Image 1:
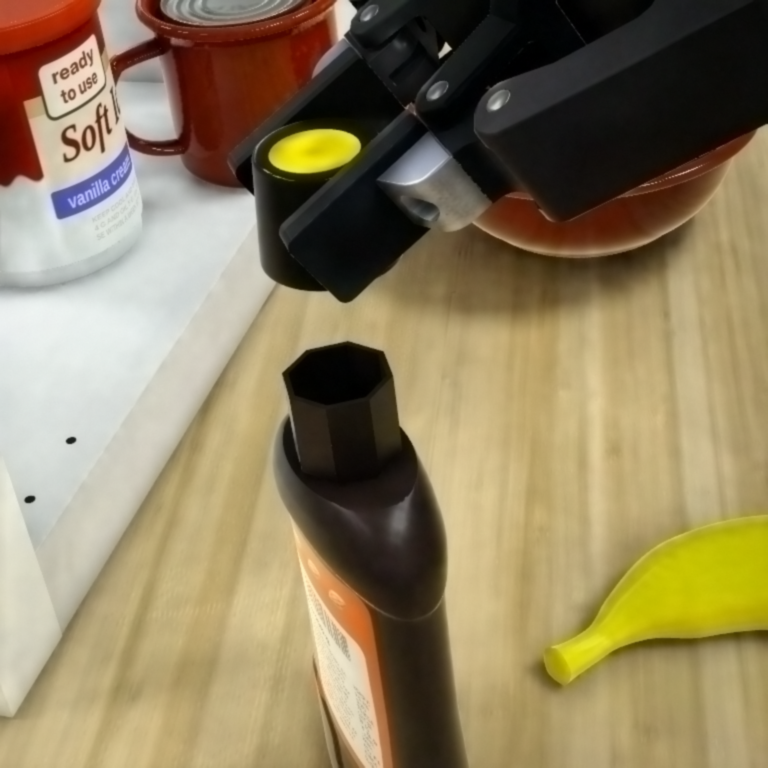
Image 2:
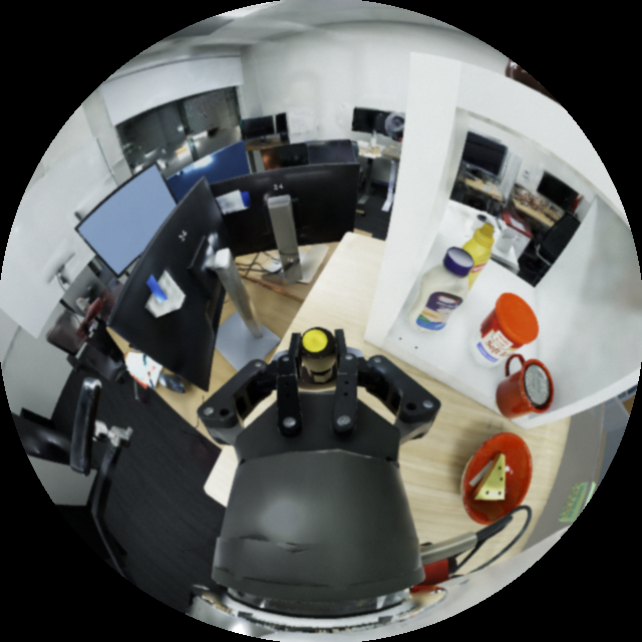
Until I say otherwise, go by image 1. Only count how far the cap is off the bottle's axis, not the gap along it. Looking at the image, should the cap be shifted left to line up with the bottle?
Yes

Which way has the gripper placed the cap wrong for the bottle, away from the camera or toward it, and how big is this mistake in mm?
Away from the camera, 1.2 mm.

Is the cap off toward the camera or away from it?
away
